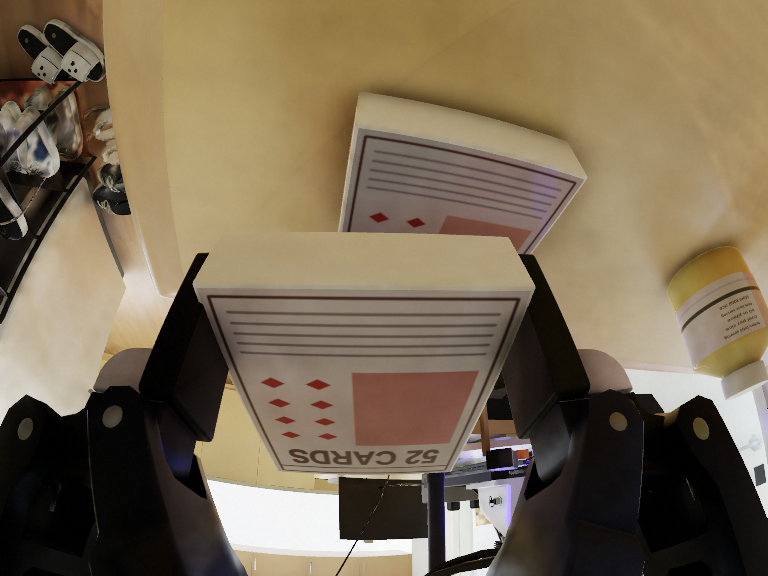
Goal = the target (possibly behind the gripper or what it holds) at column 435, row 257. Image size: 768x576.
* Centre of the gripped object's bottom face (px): (363, 363)
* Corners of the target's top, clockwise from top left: (353, 122), (590, 177), (473, 326), (328, 313)
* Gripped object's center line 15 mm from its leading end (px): (363, 407)
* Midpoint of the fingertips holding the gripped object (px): (364, 266)
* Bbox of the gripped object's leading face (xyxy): [220, 232, 509, 431]
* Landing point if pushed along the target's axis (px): (367, 268)
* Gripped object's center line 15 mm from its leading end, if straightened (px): (362, 413)
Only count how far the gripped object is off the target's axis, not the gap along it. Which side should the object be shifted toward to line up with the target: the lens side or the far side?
the lens side
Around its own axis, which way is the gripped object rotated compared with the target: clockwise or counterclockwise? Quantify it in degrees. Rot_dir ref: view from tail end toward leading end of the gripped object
Counterclockwise, 8 degrees
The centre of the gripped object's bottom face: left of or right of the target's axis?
Left
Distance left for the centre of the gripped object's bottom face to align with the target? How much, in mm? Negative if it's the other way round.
-23.2
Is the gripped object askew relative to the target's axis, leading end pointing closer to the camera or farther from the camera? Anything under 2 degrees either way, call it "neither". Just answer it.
Farther
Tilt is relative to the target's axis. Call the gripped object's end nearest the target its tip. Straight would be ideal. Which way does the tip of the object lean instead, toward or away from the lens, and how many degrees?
Away from the lens, 17°
